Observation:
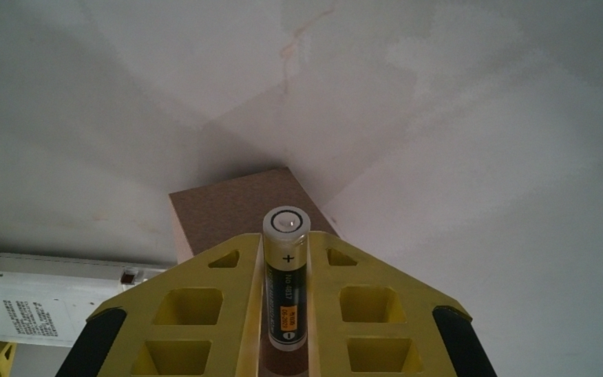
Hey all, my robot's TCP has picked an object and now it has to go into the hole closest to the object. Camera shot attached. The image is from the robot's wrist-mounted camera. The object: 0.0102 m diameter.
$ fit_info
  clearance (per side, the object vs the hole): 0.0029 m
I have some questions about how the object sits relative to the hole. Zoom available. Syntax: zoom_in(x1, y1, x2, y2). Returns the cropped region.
zoom_in(190, 207, 360, 377)
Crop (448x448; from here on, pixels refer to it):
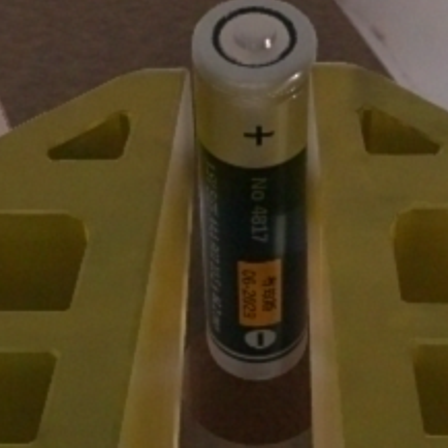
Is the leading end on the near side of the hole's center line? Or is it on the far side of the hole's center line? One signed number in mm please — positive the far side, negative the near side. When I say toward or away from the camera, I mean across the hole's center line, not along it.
2.0
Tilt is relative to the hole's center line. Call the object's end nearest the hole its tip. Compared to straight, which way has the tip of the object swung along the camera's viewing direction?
Away from the camera
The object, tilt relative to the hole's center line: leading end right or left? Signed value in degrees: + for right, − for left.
2
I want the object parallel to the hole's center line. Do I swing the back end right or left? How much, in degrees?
Right, 2°
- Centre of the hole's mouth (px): (256, 376)
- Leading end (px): (257, 339)
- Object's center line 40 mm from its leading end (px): (254, 66)
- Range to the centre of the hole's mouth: 15.0 cm
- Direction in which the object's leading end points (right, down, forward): [-0.01, 0.75, 0.66]
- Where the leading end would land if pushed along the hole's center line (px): (256, 359)
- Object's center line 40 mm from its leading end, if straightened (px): (268, 43)
